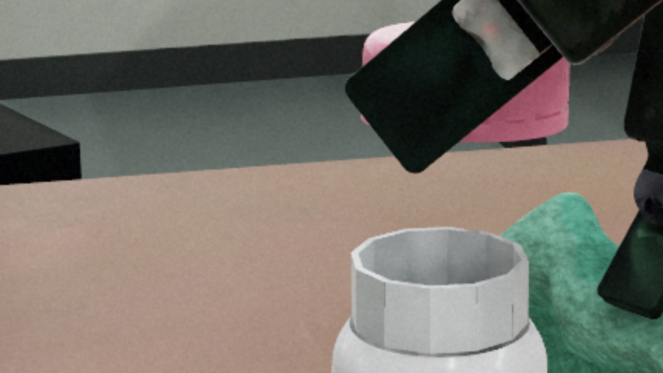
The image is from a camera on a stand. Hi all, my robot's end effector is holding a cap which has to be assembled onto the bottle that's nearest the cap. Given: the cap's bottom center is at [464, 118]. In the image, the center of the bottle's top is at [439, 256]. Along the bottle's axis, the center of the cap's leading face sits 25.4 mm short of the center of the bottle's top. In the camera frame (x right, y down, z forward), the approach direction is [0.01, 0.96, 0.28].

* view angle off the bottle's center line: 70°
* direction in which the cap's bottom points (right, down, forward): [-0.02, 0.98, 0.21]
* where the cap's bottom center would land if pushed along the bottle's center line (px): [463, 241]
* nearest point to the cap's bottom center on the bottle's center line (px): [439, 131]

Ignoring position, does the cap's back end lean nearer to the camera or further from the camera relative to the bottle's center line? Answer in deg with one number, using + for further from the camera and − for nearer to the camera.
4

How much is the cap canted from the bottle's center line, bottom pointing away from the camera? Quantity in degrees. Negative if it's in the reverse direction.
-4

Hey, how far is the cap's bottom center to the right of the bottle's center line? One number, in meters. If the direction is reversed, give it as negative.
0.0047

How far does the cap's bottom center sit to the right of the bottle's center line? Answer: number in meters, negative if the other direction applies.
0.0047

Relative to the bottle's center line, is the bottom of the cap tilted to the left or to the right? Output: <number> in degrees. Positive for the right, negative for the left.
-2

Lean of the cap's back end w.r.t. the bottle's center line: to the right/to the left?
right

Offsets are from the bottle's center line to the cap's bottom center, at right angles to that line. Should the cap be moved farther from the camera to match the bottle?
No

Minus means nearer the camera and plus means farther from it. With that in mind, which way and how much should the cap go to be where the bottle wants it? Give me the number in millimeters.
-8.2 mm
